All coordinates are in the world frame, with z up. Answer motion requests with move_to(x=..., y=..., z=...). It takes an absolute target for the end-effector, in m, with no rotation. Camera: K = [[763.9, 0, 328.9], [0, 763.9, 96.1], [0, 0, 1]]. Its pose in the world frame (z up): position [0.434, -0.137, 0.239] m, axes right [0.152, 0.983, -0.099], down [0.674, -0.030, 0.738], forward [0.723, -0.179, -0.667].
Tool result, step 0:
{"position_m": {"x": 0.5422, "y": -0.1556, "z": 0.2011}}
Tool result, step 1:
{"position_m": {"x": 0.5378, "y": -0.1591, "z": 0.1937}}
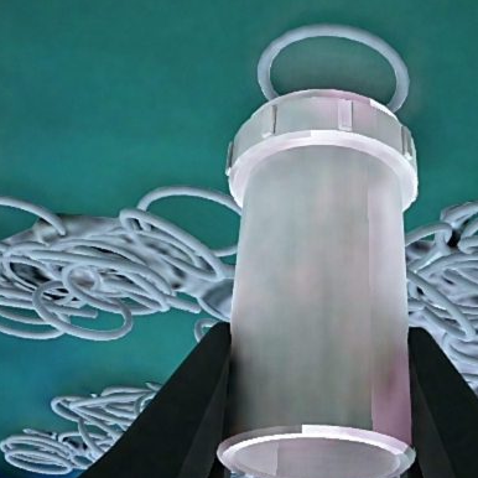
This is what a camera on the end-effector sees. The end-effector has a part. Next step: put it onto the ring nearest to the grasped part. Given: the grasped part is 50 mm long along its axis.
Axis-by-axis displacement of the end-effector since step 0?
{"x": -0.0044, "y": -0.0035, "z": -0.0074}
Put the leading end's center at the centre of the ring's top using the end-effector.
move_to(x=0.5279, y=-0.1566, z=0.1909)
